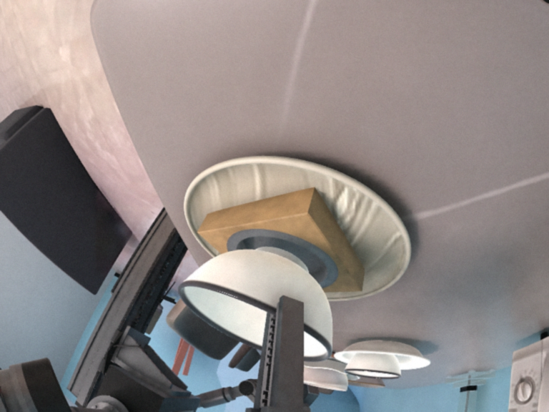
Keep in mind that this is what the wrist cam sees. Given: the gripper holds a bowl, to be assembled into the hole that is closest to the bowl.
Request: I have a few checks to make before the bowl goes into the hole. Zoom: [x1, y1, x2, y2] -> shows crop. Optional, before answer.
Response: [200, 190, 380, 370]
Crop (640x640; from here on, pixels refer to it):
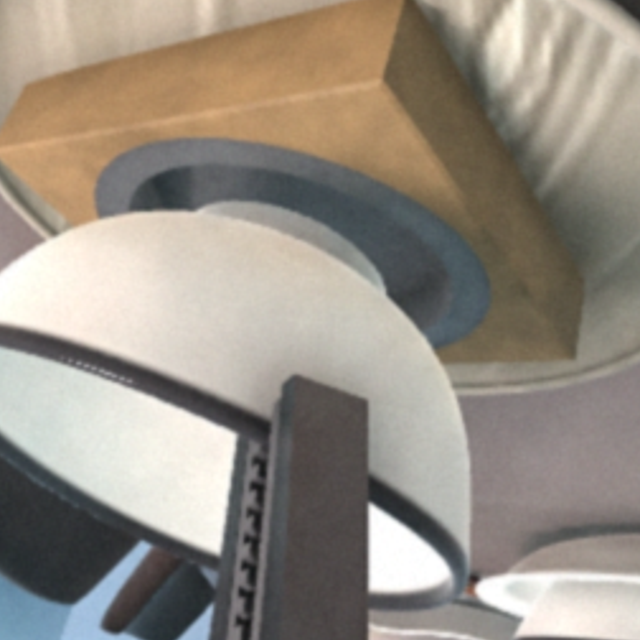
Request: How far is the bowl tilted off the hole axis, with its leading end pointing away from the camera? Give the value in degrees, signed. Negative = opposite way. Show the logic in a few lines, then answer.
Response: If it were straight, the bowl would be seen about 64° from end-on
It's seen about 61° from end-on
Its tail end leans 64 - 61 = 3° nearer to the camera, so its leading end points further from the camera
Final answer: +3
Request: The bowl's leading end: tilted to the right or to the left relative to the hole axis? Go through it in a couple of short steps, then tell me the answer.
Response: Leading end at (284, 267)
50 mm back along its center line: (195, 463)
If it were straight, that would be at (215, 474)
The difference has a component of 21.9 px to the left
At about 5.0 px/mm, that's 21.9 / 5.0 = 4.4 mm
Its tail end leans asin(4.4 / 50) = 5° that way, so its leading end points to the right
Final answer: right
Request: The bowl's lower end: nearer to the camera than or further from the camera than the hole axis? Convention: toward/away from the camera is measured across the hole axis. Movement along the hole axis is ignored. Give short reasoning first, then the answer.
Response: Leading end at (284, 267), hole at (286, 265)
Gap along the axis ≈ 5.9 mm
Pushed straight in, it lands at (292, 245)
Its miss has a component of 20.8 px nearer to the camera
Scale that way ≈ 1.94 px/mm
Offset = 20.8 / 1.94 = 10.7 mm
Final answer: nearer
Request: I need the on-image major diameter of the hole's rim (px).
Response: 336
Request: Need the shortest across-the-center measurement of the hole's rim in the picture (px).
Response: 152
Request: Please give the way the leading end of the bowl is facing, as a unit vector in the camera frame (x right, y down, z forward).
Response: [0.37, -0.67, 0.65]
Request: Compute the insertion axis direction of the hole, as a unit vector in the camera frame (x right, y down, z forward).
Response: [0.29, -0.73, 0.62]
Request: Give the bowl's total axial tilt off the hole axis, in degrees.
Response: 6
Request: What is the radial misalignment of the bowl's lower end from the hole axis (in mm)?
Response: 10.7
